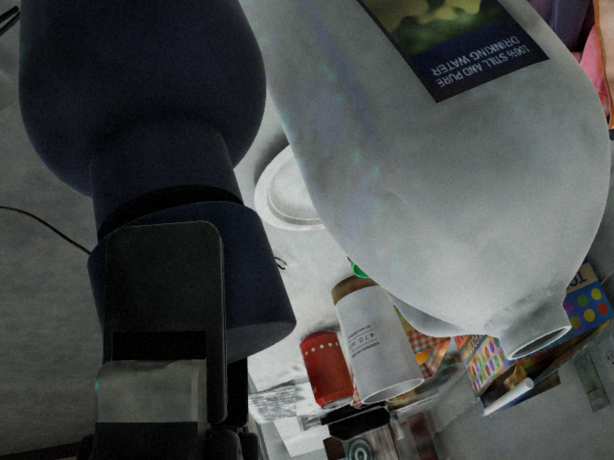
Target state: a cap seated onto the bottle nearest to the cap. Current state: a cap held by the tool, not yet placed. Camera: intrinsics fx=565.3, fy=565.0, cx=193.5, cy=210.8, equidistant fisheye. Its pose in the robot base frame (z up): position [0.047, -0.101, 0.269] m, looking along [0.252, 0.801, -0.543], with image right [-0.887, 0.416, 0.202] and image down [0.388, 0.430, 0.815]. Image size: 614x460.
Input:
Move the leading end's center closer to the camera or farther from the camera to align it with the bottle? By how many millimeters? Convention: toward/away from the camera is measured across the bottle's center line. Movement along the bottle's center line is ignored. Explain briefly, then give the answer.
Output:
Leading end at [174, 245], bottle at [173, 231]
Gap along the axis ≈ 4.1 mm
Pushed straight on, it lands at [171, 230]
Its miss has a component of 0.8 px closer to the camera
Scale that way ≈ 2.18 px/mm
Offset = 0.8 / 2.18 = 0.4 mm
Answer: farther, 0.4 mm

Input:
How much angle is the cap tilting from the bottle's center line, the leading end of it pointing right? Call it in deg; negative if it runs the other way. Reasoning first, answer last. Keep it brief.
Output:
Leading end at [174, 245]
10 mm back along its center line: [185, 284]
If it were straight, that would be at [182, 282]
The difference has a component of 2.5 px right
At about 4.39 px/mm, that's 2.5 / 4.39 = 0.6 mm
Its tail end leans asin(0.6 / 10) = 3° that way, so its leading end points left
Answer: -3

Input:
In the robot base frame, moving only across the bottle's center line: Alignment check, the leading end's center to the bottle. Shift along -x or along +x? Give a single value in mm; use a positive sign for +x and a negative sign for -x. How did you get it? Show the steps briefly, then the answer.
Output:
Move right ≈ 0.4 mm, along [-0.94, 0.35, 0.00]
Move farther from the camera ≈ 0.4 mm, along [0.35, 0.94, 0.00]
x: 0.4 × -0.94 + 0.4 × 0.35 = -0.2 mm
Answer: -0.2

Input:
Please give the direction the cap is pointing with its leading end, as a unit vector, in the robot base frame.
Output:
[0.01, -0.14, -0.99]

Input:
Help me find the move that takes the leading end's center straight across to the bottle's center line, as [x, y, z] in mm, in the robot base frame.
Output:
[-0.2, 0.5, 0.0]

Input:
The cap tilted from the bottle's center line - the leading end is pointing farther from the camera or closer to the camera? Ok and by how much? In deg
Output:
closer, 8 deg

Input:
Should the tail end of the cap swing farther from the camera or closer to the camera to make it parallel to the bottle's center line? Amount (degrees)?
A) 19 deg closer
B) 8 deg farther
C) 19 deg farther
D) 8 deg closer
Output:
D

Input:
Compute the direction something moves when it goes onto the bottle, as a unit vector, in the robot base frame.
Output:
[0.00, 0.00, -1.00]
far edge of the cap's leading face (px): [180, 274]
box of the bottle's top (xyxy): [97, 184, 246, 268]
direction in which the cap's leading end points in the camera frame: [-0.27, -0.87, 0.42]
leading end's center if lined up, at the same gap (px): [176, 245]
